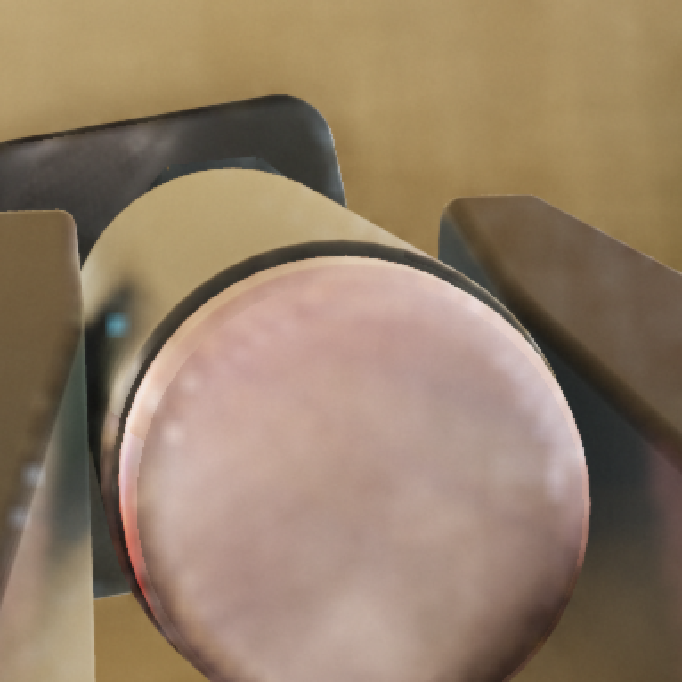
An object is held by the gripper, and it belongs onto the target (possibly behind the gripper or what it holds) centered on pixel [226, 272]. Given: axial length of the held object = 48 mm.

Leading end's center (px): [233, 333]
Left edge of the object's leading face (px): [69, 333]
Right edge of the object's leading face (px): [398, 332]
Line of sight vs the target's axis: 8°

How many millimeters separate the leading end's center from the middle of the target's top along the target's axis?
Unclear when looking along the axis: roughly 0 to 5 mm. A side view would settle it.
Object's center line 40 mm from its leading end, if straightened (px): [323, 228]
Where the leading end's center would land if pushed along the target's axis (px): [229, 337]
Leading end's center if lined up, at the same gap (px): [229, 266]

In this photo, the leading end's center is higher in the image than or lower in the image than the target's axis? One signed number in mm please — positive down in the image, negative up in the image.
3.5

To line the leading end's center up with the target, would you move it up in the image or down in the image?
Up

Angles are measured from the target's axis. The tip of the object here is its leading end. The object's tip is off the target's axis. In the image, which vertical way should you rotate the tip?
Down

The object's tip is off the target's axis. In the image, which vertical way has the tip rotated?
Up

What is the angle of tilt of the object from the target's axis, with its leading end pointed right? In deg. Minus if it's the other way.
0

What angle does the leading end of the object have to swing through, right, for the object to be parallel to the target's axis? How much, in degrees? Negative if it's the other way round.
0
